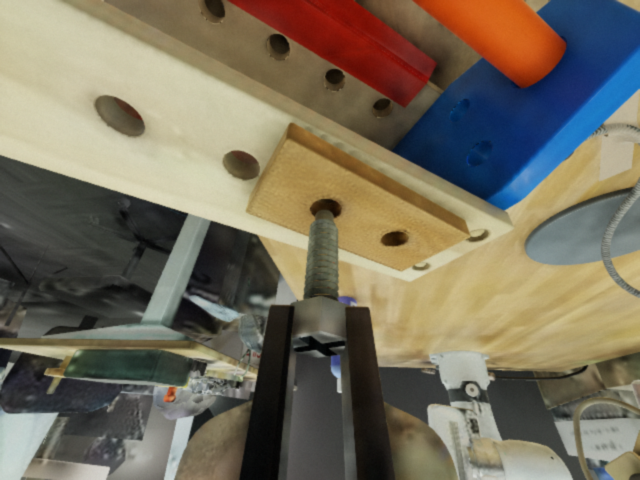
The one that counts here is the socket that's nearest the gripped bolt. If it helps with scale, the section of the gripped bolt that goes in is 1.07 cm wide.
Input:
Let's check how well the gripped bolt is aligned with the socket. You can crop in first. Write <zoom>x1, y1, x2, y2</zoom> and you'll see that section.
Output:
<zoom>230, 170, 400, 340</zoom>
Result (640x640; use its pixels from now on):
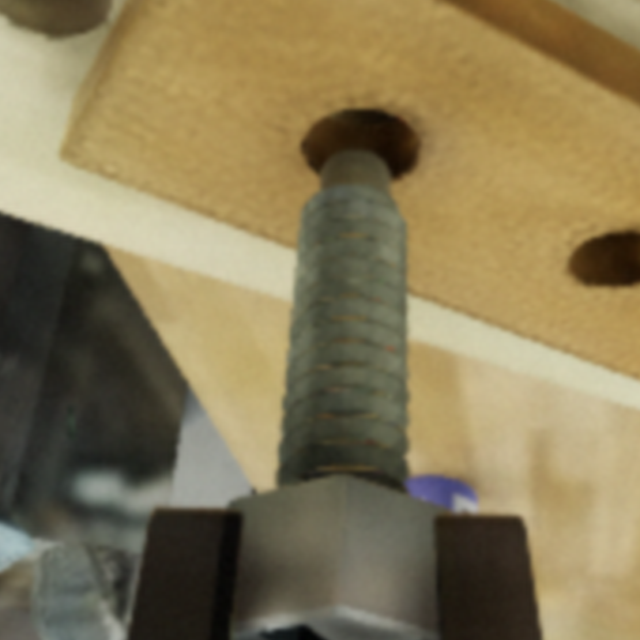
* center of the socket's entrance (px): (362, 150)
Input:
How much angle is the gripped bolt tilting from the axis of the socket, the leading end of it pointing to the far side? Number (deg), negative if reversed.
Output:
+7
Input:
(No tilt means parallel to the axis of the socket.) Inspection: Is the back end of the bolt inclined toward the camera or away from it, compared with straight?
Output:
The back end is inclined 7° toward the camera.
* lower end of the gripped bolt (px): (355, 172)
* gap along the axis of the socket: 1.5 mm
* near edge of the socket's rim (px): (364, 110)
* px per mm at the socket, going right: 9.5
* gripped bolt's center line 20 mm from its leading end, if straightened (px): (347, 335)
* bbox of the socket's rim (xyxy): [305, 110, 420, 186]
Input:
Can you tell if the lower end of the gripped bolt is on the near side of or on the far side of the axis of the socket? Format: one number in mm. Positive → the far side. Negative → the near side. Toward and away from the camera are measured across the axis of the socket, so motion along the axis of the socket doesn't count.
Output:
+1.8
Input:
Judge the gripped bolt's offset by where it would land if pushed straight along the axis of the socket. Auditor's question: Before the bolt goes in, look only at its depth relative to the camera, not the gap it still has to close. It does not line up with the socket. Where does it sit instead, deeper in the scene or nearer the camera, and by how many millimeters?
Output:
Deeper in the scene, 1.8 mm
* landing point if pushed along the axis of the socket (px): (356, 161)
